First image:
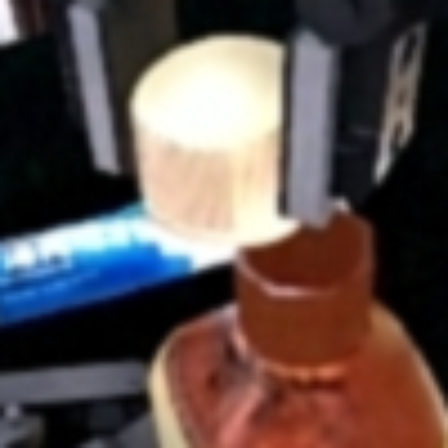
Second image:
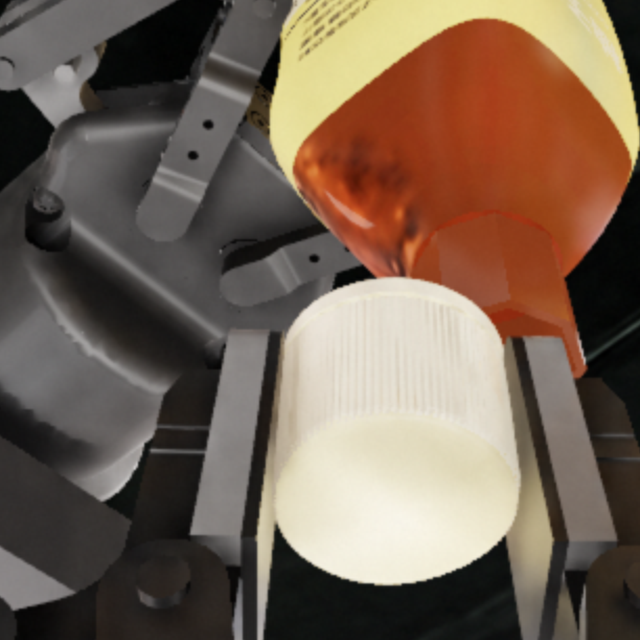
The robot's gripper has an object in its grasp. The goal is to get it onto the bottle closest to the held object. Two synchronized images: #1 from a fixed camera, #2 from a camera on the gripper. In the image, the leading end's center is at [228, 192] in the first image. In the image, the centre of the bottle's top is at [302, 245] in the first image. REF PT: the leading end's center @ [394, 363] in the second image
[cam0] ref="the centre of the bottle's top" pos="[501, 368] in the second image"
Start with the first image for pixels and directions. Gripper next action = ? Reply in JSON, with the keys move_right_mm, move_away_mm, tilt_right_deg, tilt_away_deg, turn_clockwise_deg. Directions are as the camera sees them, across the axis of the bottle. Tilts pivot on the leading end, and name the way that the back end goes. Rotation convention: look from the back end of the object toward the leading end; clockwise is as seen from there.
{"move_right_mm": 12.5, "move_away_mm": -10.5, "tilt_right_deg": 1, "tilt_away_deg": -1, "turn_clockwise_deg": 0}
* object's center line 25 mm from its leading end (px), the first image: [220, 88]
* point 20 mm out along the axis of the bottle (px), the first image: [304, 166]
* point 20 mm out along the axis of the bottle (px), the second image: [519, 475]
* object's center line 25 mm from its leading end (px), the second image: [398, 505]
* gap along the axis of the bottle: 3.8 mm
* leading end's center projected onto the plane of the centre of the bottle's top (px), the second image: [393, 344]
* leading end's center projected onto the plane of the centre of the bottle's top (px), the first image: [229, 206]
